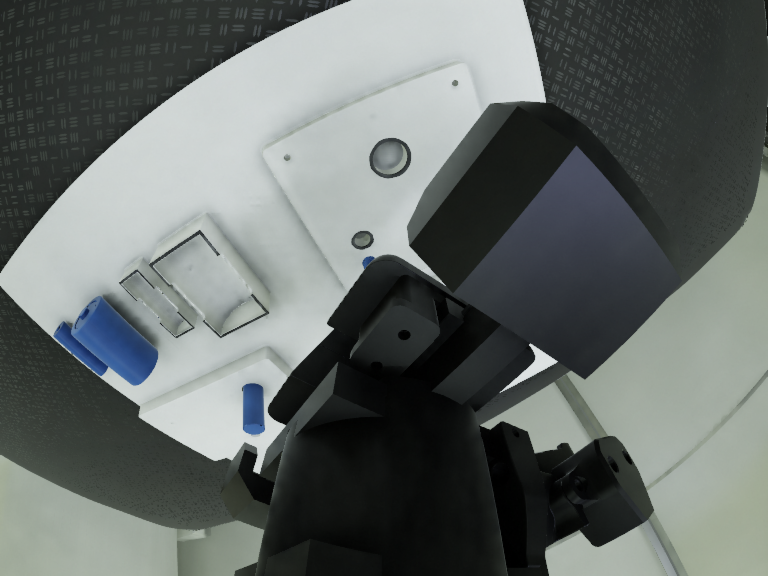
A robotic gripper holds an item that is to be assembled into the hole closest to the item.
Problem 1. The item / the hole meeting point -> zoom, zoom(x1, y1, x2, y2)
zoom(320, 190, 420, 290)
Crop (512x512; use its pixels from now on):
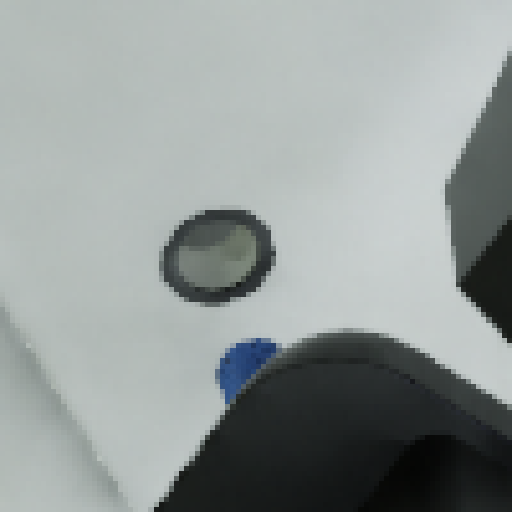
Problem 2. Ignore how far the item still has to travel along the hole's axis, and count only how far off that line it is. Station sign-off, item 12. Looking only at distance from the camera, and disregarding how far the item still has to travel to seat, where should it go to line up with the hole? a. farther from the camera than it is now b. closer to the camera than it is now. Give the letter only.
b
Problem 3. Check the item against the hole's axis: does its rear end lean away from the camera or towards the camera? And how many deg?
Hard to tell from this view: somewhere between 15 deg towards and 15 deg away. A closer look or another angle would help.
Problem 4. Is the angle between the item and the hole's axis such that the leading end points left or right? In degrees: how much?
Hard to tell from this view: somewhere between 19 deg left and 12 deg right. A closer look or another angle would help.
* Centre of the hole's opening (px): (218, 257)
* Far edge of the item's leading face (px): (262, 395)
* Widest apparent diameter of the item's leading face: 77 px
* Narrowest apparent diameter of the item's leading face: 57 px
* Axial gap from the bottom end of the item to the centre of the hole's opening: 13.8 mm
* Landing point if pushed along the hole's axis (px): (227, 299)
